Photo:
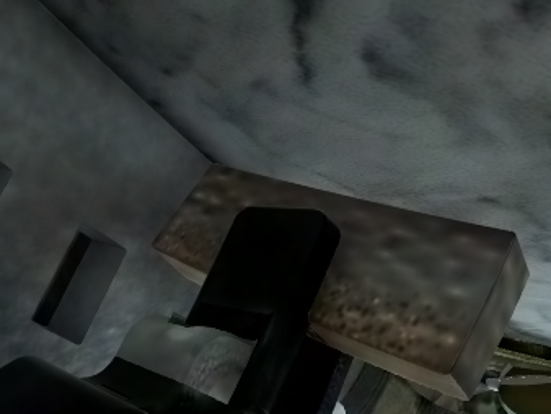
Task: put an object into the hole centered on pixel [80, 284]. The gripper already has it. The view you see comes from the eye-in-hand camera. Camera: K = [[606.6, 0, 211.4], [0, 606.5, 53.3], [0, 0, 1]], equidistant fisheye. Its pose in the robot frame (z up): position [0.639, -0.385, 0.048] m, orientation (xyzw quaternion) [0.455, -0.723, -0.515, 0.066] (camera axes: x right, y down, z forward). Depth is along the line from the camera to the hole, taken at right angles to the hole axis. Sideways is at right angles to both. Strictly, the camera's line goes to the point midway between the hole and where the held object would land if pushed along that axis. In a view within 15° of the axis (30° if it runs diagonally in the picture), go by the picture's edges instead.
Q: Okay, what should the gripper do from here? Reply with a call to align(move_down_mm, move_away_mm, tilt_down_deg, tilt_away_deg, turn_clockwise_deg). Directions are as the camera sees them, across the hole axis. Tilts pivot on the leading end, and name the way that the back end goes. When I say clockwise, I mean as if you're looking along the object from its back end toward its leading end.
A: align(22.0, -18.9, -8, 5, -7)

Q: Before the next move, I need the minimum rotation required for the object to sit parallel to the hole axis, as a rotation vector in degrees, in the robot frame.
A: [8, 0, -4]

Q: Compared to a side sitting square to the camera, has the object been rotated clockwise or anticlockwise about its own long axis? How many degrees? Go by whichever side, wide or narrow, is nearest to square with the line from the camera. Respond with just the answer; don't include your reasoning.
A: 19.2° clockwise

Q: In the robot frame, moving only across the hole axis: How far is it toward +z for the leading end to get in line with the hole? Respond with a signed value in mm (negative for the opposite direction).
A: 25

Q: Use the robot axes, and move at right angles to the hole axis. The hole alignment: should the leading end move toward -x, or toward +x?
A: +x
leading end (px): (198, 220)
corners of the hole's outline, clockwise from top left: (82, 219), (127, 249), (80, 346), (29, 321)
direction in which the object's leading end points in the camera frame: [-0.62, -0.03, 0.78]
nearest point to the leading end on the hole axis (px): (112, 297)
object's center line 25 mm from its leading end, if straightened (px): (283, 235)
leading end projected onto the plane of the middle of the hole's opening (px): (164, 213)
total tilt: 9.2°
